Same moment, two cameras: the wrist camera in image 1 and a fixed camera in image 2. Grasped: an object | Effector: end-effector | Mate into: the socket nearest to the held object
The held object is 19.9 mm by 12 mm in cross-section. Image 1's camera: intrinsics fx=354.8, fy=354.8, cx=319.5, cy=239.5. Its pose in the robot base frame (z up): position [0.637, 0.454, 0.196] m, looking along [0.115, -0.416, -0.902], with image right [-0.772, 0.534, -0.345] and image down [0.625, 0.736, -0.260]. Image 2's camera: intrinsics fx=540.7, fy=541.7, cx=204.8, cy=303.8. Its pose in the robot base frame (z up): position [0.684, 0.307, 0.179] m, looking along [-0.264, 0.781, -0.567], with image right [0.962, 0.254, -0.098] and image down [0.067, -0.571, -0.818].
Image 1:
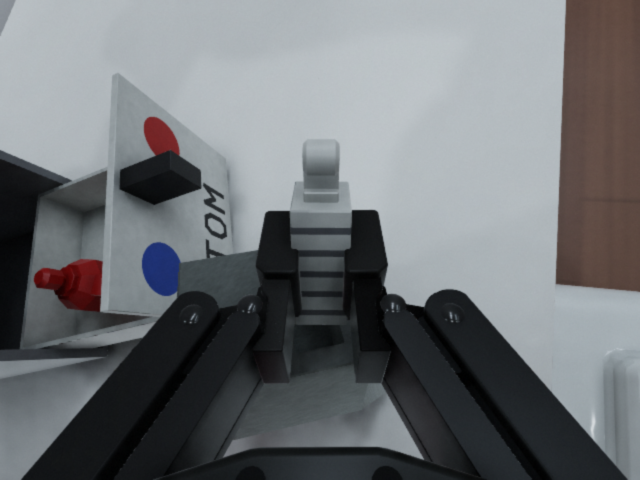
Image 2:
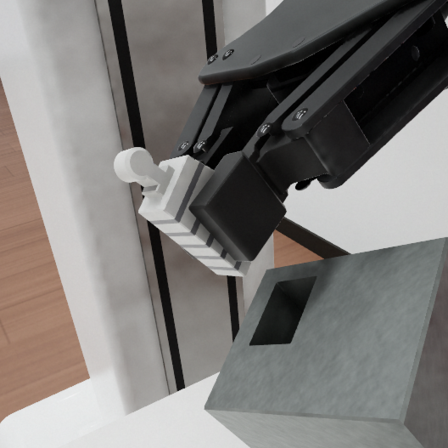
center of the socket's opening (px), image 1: (312, 314)
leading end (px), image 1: (321, 295)
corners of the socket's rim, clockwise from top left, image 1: (284, 289), (327, 281), (344, 342), (295, 353)
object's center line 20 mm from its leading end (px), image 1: (321, 227)
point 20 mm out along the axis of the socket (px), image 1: (311, 275)
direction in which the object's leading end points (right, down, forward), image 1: [0.00, 0.83, 0.55]
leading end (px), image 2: (245, 241)
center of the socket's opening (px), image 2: (283, 310)
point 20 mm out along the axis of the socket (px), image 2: (239, 262)
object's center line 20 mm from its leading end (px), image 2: (187, 201)
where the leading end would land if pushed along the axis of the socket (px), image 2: (288, 290)
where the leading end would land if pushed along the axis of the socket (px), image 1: (321, 334)
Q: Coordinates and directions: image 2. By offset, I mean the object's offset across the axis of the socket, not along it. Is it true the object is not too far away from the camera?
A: No
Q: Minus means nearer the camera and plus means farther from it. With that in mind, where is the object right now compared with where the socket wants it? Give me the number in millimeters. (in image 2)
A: +5.6 mm
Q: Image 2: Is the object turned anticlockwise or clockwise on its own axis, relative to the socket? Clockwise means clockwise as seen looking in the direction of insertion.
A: clockwise
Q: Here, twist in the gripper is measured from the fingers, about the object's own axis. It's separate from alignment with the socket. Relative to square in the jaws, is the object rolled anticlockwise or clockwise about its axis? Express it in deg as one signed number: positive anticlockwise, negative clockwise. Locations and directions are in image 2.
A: -0.5
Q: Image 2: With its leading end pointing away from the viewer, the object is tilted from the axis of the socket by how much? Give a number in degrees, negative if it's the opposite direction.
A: 6.5
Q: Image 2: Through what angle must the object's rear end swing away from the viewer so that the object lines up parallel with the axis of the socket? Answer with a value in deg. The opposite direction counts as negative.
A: 6.5
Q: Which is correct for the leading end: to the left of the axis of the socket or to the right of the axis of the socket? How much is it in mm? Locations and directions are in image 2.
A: 4.7 mm right
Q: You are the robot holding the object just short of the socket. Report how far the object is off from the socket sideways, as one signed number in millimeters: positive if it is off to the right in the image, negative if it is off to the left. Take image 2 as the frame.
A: +4.7 mm
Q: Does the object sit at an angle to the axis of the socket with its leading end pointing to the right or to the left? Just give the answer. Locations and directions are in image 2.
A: right
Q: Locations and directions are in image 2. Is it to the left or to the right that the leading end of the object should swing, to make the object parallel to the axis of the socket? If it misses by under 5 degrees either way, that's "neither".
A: left
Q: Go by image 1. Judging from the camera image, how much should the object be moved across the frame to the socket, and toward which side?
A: 2.5 mm toward the left
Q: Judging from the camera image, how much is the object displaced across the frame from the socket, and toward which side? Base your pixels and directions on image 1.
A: 2.5 mm toward the right
